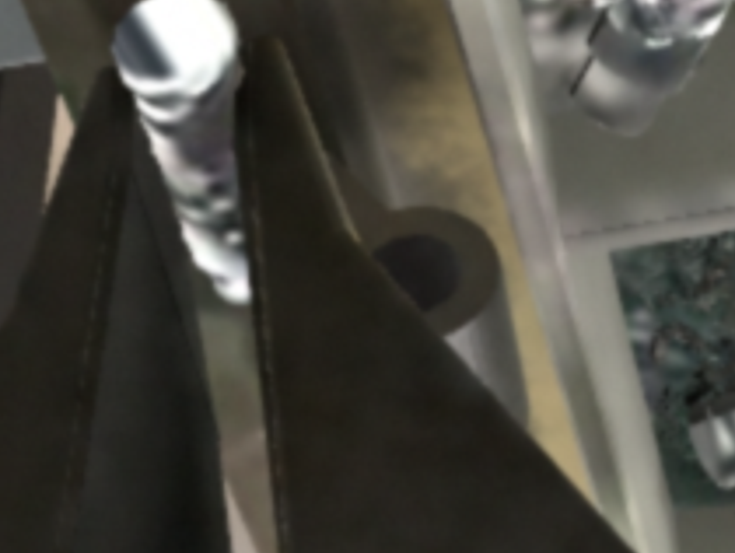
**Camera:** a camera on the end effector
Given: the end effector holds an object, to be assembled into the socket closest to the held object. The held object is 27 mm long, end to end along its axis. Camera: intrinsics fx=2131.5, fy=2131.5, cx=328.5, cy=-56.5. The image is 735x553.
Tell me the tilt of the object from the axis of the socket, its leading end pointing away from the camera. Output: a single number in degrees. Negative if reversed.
0
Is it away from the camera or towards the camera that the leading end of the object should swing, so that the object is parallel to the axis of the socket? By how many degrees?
0°
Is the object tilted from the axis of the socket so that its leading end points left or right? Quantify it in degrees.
1° right
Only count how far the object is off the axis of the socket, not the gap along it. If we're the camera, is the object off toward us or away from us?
toward us
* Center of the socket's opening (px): (410, 274)
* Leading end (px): (253, 275)
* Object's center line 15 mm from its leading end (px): (209, 145)
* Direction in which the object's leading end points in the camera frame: [0.19, 0.74, 0.65]
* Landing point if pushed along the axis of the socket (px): (280, 360)
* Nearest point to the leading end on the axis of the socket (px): (389, 188)
